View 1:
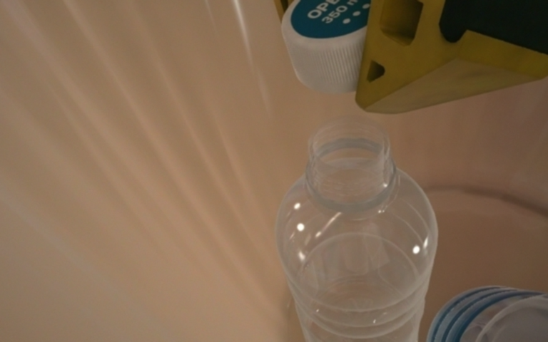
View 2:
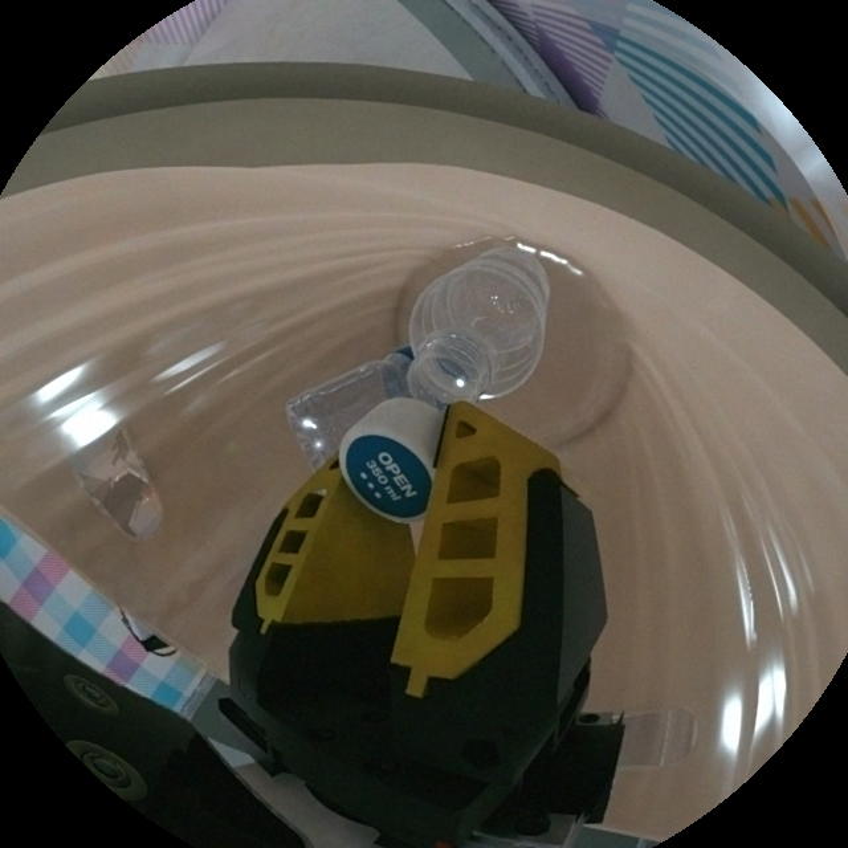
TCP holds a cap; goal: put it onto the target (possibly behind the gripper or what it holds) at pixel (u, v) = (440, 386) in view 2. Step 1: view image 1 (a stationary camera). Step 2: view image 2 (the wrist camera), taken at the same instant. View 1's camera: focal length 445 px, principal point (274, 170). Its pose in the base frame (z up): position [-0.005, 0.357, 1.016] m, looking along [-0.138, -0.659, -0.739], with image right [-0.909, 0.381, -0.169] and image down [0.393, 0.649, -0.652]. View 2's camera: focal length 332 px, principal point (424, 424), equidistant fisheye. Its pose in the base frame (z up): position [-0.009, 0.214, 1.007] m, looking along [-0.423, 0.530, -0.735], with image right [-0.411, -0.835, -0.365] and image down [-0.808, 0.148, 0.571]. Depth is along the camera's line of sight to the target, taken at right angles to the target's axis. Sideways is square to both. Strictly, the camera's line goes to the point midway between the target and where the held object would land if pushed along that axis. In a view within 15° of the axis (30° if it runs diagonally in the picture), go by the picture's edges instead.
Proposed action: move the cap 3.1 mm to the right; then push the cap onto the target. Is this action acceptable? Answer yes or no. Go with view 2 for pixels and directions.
No. That move goes the wrong way. Swing the cap's tail end 6 deg to the right and 6 deg away from the viewer, pivoting on its leading end. Shift the cap 3.1 mm to the left. Then guide it straight on.
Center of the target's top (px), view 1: (348, 141)
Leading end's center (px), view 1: (349, 54)
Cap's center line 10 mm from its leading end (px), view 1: (341, 22)
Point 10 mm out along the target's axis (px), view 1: (346, 118)
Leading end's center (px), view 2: (413, 448)
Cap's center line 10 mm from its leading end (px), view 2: (396, 468)
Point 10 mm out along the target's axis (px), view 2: (430, 401)
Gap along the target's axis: 30.8 mm
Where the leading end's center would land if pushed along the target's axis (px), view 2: (447, 392)
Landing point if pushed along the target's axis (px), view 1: (353, 135)
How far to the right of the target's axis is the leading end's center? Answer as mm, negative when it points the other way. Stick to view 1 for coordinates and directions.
1.8
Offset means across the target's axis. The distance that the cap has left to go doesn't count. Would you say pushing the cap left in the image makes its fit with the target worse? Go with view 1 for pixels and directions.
No
